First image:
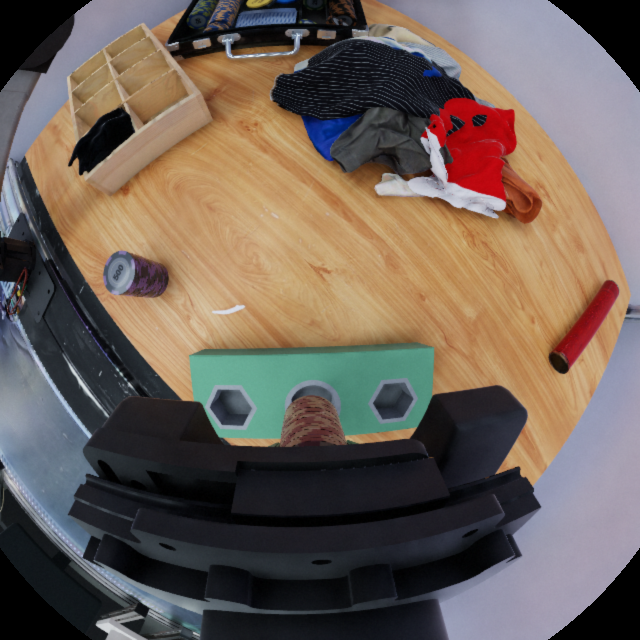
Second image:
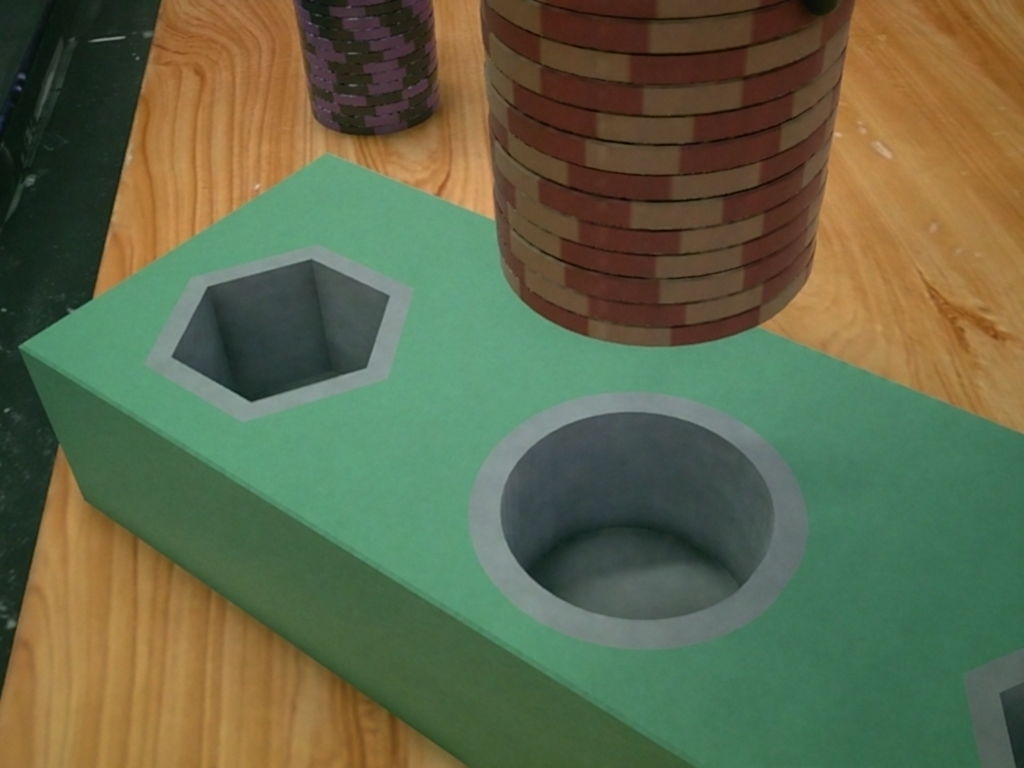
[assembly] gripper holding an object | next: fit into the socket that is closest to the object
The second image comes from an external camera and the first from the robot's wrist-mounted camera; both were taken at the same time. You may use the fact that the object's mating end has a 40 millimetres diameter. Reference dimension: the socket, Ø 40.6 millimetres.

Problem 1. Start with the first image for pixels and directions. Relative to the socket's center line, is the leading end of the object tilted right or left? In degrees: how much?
Right, 1 degree
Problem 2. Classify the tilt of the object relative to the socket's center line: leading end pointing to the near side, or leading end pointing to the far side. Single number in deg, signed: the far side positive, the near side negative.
-1
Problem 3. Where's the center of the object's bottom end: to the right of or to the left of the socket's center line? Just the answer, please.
Left
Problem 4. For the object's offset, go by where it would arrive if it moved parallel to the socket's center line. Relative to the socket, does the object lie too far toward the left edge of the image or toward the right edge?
It lies too far toward the left edge.
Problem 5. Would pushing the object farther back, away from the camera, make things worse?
No
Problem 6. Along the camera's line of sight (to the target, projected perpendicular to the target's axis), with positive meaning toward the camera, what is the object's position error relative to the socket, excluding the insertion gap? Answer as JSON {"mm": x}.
{"mm": 5.9}
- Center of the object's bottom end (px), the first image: [311, 420]
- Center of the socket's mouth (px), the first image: [312, 407]
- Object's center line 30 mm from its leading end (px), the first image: [312, 440]
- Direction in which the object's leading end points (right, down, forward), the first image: [-0.06, -0.06, 1.00]
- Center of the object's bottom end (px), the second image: [654, 246]
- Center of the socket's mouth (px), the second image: [636, 506]
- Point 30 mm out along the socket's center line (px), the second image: [645, 353]
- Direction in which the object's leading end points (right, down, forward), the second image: [0.06, 0.73, 0.68]
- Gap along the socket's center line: 42.5 mm
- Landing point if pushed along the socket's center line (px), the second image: [639, 474]
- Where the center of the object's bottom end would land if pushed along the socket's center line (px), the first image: [309, 401]
